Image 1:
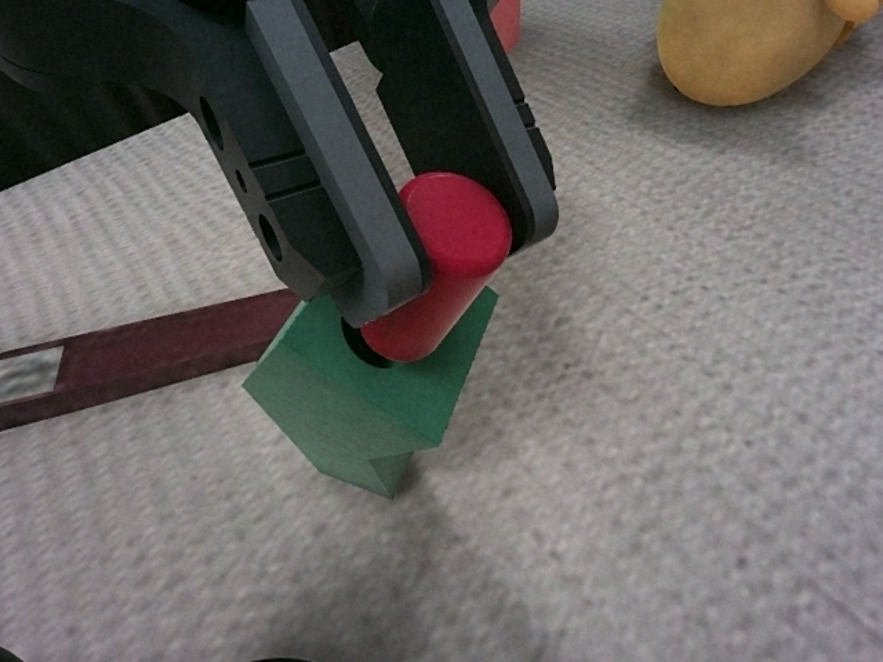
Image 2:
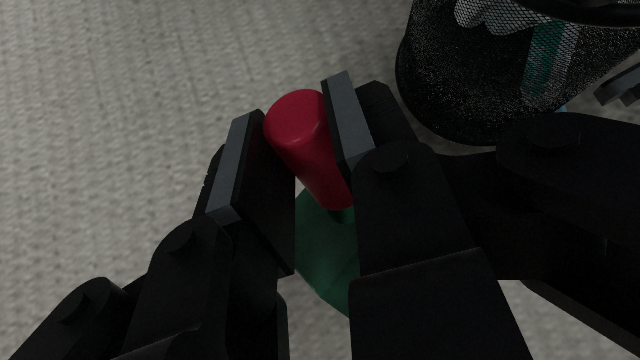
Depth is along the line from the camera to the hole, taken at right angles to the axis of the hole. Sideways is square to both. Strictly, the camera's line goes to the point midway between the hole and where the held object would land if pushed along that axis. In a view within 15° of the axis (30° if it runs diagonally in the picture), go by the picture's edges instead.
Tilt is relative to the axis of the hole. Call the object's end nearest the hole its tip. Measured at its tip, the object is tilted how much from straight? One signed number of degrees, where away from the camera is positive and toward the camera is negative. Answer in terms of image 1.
+7°
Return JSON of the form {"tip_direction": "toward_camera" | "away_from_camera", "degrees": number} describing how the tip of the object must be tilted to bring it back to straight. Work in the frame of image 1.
{"tip_direction": "toward_camera", "degrees": 7}
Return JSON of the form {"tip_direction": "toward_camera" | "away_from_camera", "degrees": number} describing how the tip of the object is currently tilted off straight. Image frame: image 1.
{"tip_direction": "away_from_camera", "degrees": 7}
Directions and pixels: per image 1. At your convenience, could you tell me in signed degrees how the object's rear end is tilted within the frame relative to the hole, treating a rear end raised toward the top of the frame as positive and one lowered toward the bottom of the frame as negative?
+13°
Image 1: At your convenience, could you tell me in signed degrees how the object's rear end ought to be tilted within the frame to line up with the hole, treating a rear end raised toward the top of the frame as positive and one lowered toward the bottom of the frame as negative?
-13°
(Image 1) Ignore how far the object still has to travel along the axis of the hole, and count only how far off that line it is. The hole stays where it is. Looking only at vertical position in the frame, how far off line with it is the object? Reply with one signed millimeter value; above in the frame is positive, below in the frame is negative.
-2 mm
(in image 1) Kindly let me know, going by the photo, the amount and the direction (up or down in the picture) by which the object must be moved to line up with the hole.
Up, 2 mm
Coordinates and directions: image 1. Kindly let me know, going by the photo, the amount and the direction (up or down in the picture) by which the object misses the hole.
Down, 2 mm
